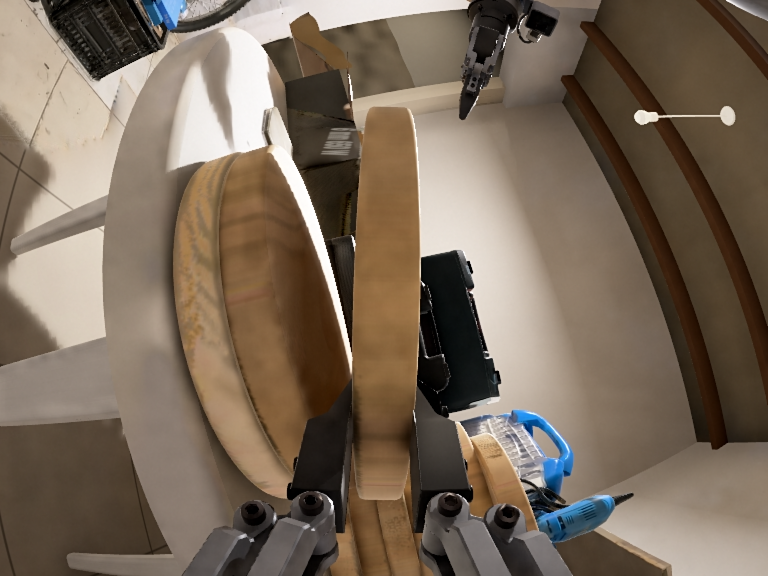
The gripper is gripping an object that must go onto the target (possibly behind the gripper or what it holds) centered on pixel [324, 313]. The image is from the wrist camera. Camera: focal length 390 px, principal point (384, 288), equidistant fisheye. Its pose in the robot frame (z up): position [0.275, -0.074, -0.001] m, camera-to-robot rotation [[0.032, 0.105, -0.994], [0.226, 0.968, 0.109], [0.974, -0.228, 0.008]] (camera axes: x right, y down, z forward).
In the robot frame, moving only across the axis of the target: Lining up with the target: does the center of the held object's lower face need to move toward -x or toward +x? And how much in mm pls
Can't tell exactly from this view: somewhere between 24.0 mm -x and 12.0 mm -x. A closer look or another angle would help.
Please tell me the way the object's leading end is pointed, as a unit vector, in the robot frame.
[-0.03, -0.25, -0.97]
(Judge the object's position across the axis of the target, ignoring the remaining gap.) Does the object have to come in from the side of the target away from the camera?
No
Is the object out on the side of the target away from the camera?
No
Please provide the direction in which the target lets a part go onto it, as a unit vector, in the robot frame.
[0.00, 0.00, -1.00]
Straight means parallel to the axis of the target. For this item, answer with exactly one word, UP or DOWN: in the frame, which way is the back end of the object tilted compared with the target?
DOWN
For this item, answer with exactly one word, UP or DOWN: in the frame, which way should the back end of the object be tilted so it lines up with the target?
UP
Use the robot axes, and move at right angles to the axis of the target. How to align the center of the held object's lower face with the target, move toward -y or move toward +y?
+y
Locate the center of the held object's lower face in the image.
(366, 302)
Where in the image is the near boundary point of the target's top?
(279, 324)
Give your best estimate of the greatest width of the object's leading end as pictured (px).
389 px
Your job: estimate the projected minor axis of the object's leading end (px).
19 px
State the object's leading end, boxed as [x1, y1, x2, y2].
[351, 108, 372, 497]
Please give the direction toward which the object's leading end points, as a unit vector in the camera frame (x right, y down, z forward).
[-1.00, -0.03, -0.01]
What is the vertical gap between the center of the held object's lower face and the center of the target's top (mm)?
26.9 mm
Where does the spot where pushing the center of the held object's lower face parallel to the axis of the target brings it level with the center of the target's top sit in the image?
(318, 313)
